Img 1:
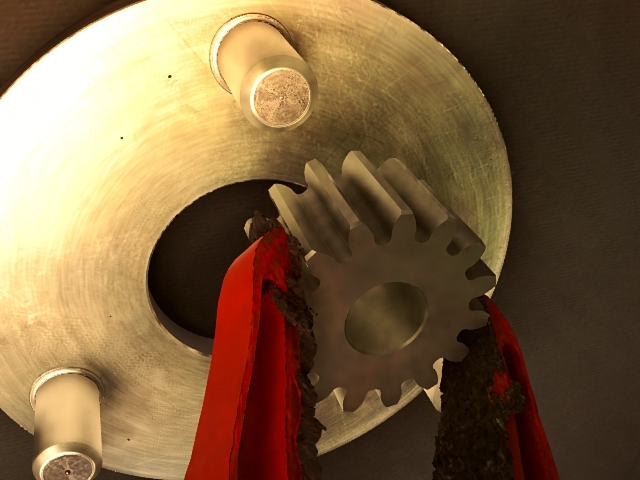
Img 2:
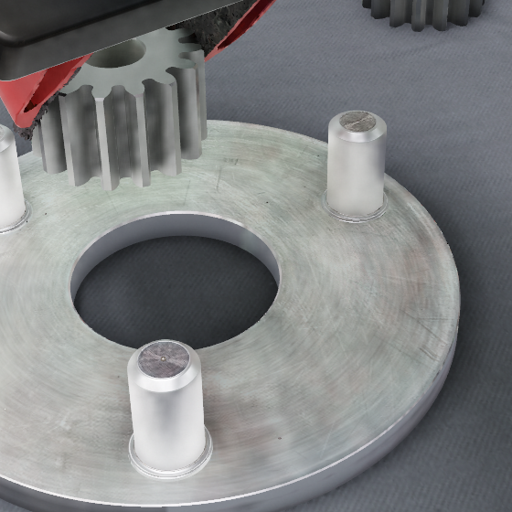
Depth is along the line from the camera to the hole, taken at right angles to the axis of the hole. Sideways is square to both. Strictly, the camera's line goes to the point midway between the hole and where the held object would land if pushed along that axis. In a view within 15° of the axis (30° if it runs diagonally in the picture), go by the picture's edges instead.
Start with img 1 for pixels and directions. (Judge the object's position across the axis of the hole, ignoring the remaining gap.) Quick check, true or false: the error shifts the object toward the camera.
True
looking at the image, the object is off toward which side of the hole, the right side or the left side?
the right side
